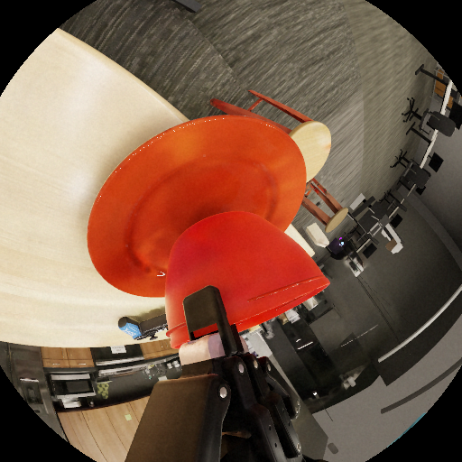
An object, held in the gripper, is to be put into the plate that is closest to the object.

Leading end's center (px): (222, 244)
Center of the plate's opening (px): (213, 240)
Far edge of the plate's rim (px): (234, 273)
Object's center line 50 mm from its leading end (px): (240, 290)
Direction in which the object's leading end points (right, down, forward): [-0.34, -0.77, 0.53]
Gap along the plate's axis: 16.6 mm
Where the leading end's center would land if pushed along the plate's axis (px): (214, 232)
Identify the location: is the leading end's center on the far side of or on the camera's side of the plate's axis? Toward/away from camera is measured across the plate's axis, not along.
Camera's side
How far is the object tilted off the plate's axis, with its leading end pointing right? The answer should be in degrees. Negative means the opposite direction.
8.3
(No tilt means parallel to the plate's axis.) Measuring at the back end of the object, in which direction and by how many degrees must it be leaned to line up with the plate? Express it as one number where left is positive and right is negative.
-8.3°
